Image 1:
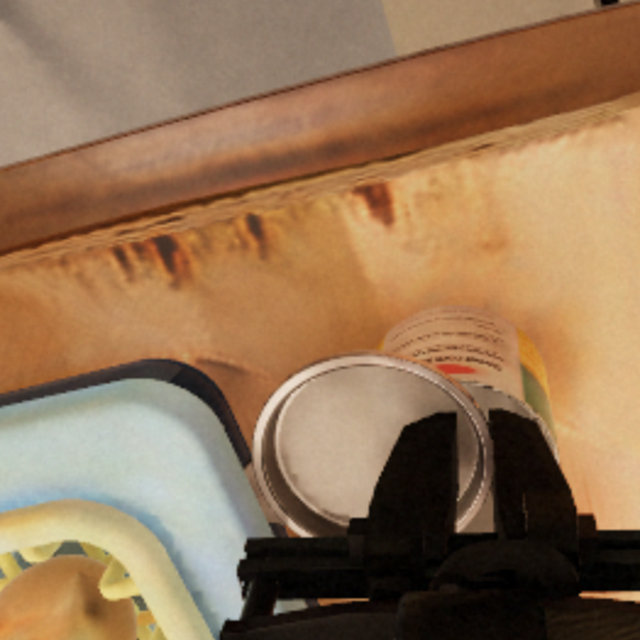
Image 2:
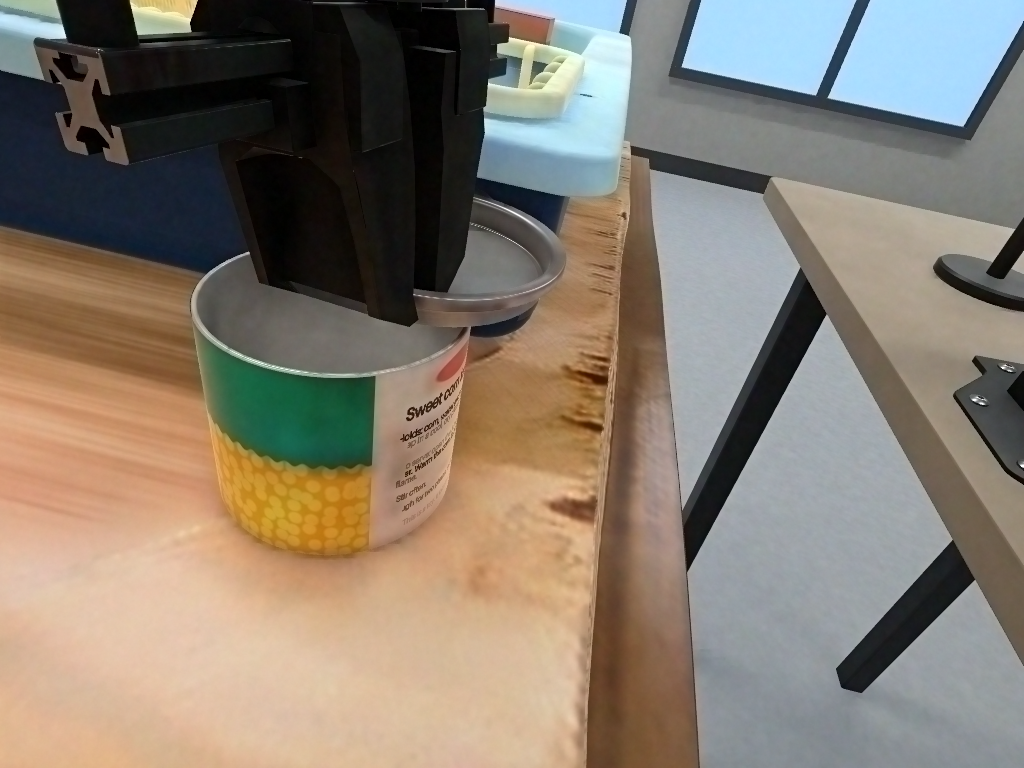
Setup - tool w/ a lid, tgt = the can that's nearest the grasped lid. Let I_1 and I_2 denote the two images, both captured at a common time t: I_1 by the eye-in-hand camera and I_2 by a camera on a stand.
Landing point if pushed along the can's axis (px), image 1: (379, 437)
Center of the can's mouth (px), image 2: (339, 297)

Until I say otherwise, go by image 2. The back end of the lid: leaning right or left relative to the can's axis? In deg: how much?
0°
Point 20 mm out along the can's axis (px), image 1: (451, 518)
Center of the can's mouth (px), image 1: (453, 475)
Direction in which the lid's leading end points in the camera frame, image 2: [-0.17, 0.79, 0.59]
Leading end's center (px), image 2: (433, 266)
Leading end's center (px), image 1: (377, 446)

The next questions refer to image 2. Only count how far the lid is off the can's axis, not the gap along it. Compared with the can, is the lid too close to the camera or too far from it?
Too far

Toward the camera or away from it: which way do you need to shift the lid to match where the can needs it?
Toward
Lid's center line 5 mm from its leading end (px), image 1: (375, 456)
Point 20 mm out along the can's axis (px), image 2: (339, 211)
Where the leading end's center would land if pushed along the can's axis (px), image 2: (431, 283)
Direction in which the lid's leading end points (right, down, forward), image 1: [-0.02, -0.44, 0.90]
